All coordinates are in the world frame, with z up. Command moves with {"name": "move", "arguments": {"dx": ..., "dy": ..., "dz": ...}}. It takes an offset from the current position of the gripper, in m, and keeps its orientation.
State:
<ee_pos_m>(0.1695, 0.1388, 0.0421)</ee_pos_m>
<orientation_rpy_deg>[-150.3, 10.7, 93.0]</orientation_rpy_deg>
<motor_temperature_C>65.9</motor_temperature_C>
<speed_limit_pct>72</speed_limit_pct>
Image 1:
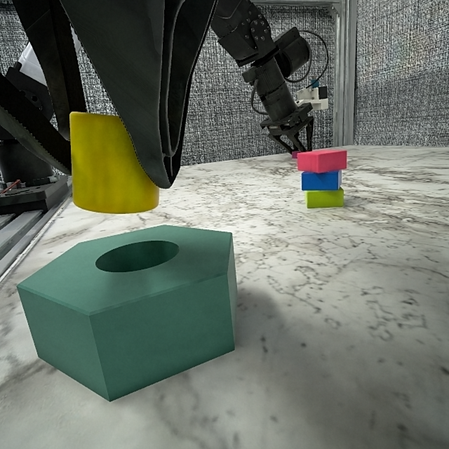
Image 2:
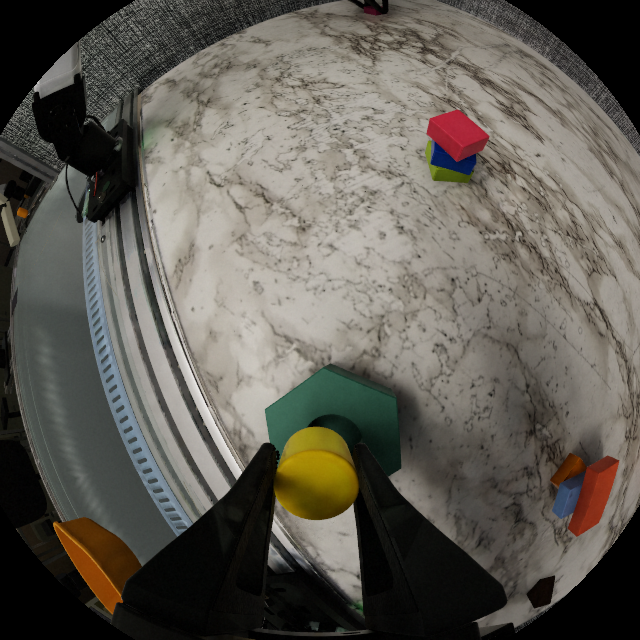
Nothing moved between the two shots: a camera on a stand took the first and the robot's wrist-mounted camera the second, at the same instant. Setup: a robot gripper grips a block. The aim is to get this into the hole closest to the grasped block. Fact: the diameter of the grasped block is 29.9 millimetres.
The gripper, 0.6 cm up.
{"name": "move", "arguments": {"dx": 0.0000, "dy": 0.0000, "dz": 0.0060}}
